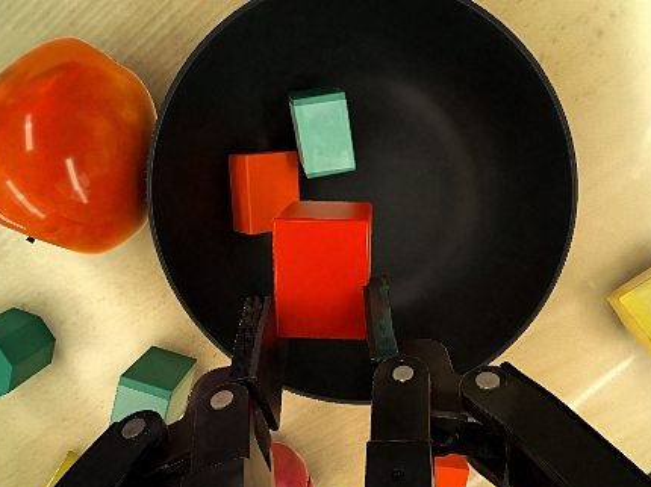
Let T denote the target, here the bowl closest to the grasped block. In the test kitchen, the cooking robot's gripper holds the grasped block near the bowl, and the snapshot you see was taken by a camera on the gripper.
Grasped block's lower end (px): (331, 252)
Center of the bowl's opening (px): (360, 212)
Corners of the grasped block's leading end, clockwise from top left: (291, 200), (371, 202), (369, 301), (293, 299)
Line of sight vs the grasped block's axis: 14°
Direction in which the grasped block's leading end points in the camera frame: [0.01, -0.30, 0.95]
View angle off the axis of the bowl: 9°
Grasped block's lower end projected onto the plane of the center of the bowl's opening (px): (337, 237)
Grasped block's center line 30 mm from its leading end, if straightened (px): (323, 274)

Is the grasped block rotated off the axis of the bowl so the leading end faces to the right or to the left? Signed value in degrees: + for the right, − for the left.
-1

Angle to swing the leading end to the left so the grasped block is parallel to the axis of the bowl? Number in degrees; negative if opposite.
-1

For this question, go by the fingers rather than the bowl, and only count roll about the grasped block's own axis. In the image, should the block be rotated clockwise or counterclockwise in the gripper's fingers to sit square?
counterclockwise

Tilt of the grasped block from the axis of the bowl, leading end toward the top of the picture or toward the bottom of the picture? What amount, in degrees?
Up, 1°

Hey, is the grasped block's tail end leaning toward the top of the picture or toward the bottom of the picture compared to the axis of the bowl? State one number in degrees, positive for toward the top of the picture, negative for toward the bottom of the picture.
-1

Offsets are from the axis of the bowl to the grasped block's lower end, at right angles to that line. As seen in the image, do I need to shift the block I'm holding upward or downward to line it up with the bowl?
upward

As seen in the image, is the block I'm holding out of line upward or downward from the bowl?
downward
